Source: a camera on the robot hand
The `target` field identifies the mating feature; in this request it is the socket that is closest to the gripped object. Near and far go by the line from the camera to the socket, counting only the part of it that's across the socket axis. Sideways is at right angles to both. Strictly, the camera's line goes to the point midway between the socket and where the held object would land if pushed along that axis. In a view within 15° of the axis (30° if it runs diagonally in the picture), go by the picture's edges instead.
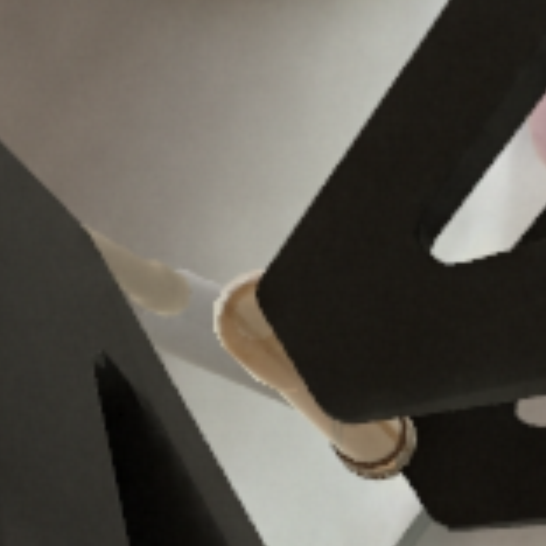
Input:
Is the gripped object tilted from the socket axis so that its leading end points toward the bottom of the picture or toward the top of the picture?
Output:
Up
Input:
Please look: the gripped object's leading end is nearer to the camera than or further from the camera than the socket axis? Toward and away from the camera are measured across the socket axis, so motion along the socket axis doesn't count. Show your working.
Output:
Leading end at (169, 293), socket at (259, 315)
Gap along the axis ≈ 10.0 mm
Pushed straight in, it lands at (216, 333)
Its miss has a component of 19.3 px further from the camera
Scale that way ≈ 9.47 px/mm
Offset = 19.3 / 9.47 = 2.0 mm
Final answer: Further
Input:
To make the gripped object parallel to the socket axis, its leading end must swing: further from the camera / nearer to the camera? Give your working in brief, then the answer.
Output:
If it were straight, the gripped object would be seen about 35° from end-on
It's seen about 22° from end-on
Its back end leans 35 - 22 = 13° nearer to the camera, so its leading end points further from the camera
Final answer: Nearer
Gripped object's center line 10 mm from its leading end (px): (127, 271)
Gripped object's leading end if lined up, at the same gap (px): (215, 272)
